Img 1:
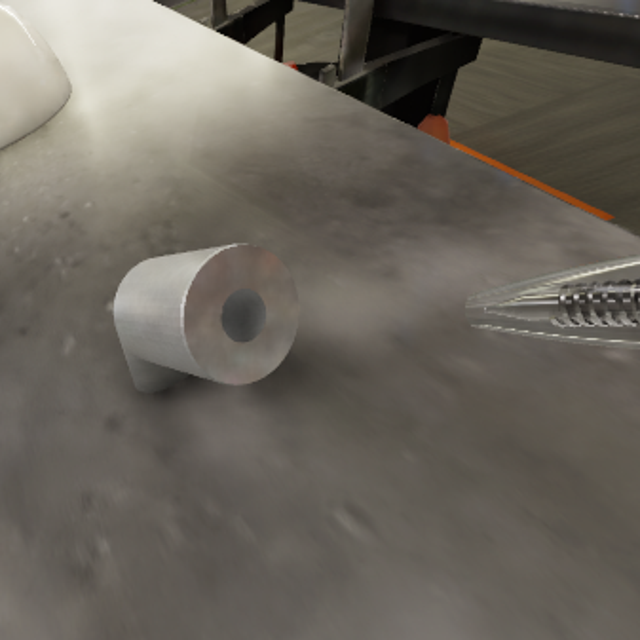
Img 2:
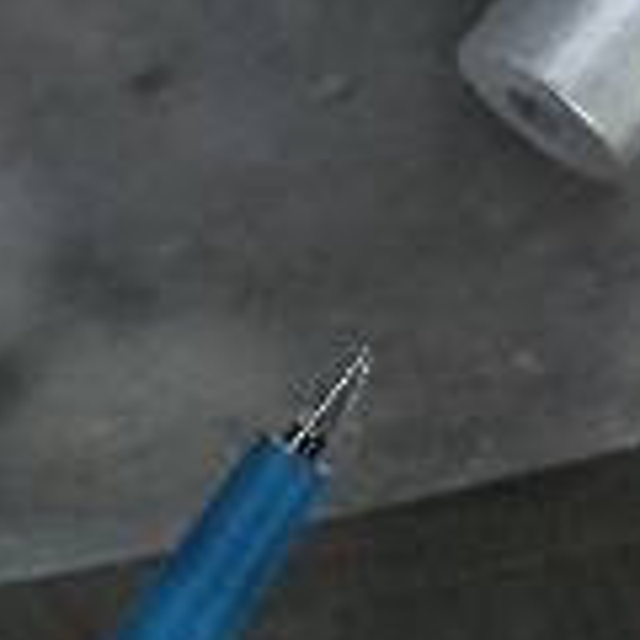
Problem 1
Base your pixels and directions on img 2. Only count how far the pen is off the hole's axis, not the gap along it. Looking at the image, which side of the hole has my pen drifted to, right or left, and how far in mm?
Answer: Right, 1.5 mm

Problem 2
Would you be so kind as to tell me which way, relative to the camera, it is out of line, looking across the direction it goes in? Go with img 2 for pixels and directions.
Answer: Toward the camera

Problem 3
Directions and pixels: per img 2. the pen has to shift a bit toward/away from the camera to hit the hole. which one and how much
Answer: away, 1.9 mm

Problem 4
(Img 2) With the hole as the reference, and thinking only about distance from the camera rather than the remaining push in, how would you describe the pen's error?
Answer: Closer to the camera than the target

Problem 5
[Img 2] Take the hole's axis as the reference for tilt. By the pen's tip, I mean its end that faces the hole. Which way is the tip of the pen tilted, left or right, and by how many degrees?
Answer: Left, 6 degrees

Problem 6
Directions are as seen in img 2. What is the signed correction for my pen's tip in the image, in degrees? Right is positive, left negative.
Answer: 6°

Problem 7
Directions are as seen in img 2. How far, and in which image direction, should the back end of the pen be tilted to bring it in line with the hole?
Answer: 6° to the left
